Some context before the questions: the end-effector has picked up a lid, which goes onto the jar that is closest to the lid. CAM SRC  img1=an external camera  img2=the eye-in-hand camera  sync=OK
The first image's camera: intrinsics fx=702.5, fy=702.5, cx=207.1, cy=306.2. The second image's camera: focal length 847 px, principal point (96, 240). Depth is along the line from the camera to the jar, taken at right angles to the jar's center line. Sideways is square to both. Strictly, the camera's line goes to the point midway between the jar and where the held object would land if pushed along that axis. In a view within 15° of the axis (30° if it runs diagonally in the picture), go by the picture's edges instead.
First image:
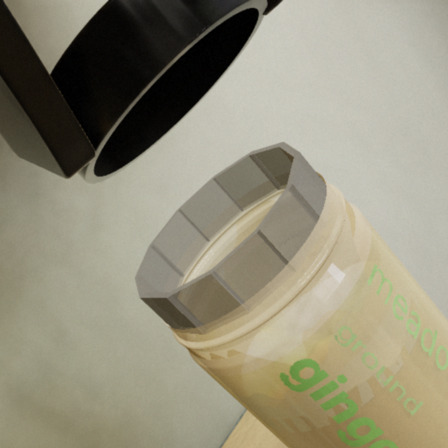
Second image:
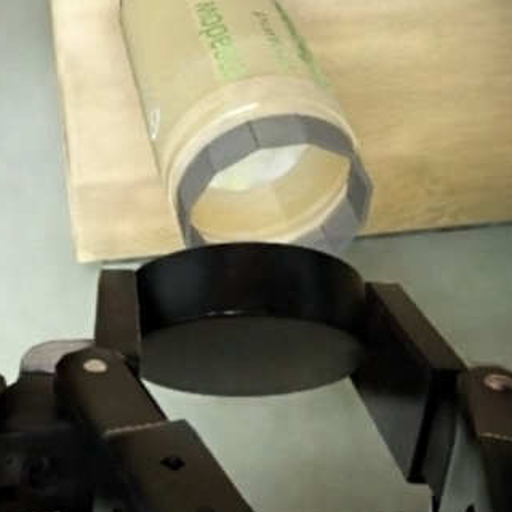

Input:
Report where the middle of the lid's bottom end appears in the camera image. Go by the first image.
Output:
(176, 97)
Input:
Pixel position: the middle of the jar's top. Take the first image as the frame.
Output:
(212, 218)
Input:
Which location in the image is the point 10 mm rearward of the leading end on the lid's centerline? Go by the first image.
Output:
(140, 59)
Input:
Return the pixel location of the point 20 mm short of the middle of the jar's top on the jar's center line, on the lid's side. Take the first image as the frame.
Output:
(144, 144)
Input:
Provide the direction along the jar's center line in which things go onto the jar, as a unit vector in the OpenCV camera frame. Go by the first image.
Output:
[0.65, 0.64, 0.41]
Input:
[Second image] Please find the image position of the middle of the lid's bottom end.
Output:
(240, 295)
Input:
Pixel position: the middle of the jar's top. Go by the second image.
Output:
(277, 216)
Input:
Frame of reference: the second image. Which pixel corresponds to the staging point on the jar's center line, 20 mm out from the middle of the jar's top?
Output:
(302, 280)
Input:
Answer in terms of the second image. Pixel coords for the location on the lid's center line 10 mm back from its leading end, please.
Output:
(242, 341)
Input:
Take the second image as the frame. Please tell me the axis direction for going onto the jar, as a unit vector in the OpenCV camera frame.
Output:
[-0.10, -0.67, 0.73]
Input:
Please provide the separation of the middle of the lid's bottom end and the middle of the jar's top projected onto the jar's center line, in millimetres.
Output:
20.8
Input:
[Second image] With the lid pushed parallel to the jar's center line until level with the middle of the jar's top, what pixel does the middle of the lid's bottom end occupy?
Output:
(219, 228)
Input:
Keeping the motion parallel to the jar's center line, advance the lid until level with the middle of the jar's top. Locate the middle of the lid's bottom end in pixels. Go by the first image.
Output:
(243, 173)
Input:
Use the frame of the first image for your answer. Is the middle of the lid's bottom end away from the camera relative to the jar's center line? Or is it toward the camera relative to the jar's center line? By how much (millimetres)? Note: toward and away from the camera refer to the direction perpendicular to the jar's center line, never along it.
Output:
7.5 mm away
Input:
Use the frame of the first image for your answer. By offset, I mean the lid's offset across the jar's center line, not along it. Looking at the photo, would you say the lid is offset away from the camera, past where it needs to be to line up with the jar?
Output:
Yes
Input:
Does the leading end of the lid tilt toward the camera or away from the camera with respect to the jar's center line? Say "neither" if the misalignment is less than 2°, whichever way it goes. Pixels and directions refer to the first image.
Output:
toward
